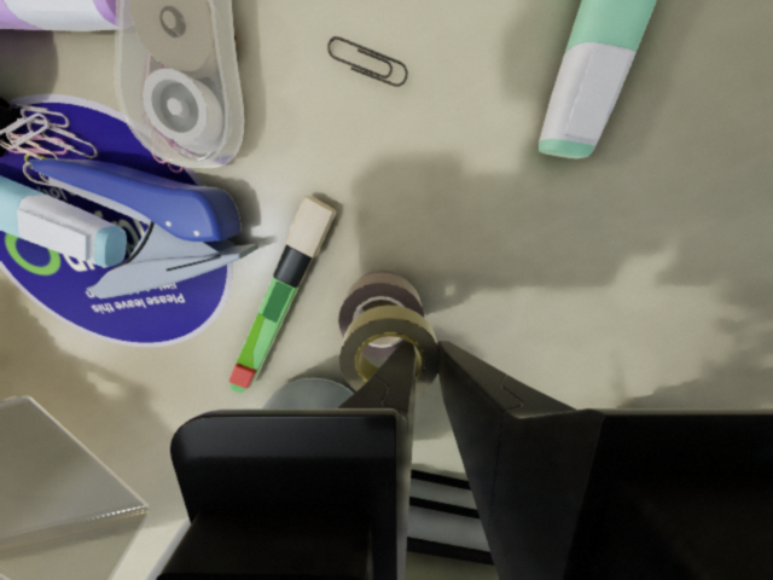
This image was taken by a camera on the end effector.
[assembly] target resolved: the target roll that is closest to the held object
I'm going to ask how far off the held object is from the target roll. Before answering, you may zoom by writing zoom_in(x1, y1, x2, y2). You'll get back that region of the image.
zoom_in(290, 250, 460, 420)
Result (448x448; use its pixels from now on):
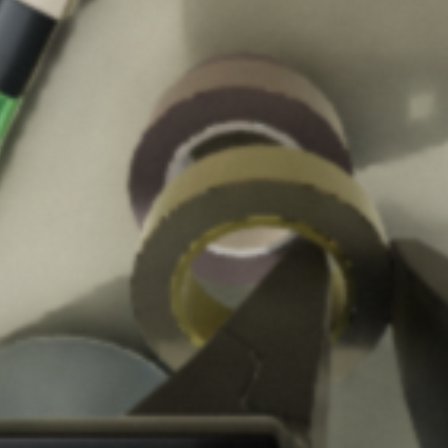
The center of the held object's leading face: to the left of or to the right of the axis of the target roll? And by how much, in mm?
Right, 4 mm
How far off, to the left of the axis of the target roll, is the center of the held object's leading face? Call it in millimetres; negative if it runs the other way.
-4
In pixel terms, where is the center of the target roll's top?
x=241, y=192
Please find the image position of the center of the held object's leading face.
x=262, y=253
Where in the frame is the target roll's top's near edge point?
x=242, y=85
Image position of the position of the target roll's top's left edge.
x=126, y=190
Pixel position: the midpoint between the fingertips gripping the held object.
x=347, y=273
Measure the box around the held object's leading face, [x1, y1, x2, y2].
[141, 144, 383, 349]
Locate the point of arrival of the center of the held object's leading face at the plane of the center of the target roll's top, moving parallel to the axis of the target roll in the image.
x=261, y=192
